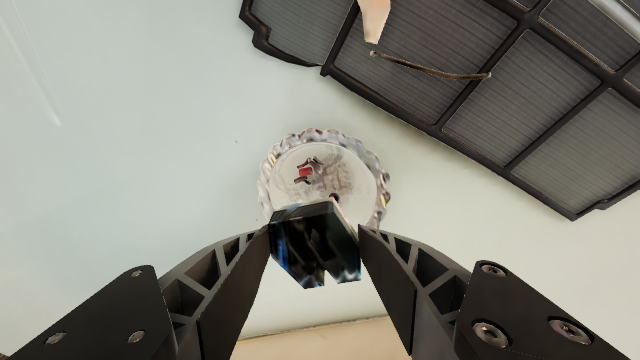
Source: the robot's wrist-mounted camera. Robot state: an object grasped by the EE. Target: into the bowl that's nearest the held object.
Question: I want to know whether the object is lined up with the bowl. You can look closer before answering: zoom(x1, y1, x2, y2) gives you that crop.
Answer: zoom(220, 100, 470, 350)
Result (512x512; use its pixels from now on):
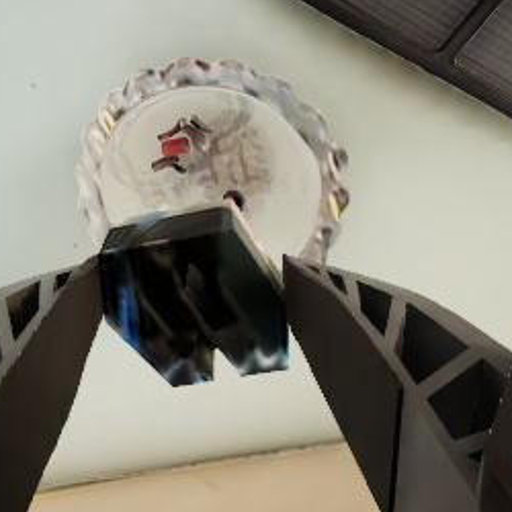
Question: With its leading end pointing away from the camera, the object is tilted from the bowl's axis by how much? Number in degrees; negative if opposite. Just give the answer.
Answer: 6
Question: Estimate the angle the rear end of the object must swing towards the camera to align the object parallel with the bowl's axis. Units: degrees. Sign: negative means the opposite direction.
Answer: -6
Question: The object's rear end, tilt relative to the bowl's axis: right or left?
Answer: right
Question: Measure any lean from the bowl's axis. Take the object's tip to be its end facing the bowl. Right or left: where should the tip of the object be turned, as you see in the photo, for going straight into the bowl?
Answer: right
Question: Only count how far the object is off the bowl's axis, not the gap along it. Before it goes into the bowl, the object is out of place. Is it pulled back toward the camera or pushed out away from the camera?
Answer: Pushed out
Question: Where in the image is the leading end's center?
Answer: (199, 277)
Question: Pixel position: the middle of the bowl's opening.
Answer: (206, 203)
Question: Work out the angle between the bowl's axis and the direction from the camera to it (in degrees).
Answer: 33
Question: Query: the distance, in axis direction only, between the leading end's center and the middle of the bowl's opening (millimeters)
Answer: 19.6
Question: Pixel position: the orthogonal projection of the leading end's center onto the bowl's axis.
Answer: (195, 239)
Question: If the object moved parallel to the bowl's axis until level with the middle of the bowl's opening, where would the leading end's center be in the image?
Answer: (209, 238)
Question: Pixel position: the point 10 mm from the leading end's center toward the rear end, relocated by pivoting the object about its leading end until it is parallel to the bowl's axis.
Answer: (193, 302)
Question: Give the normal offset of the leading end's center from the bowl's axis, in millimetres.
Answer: 13.4
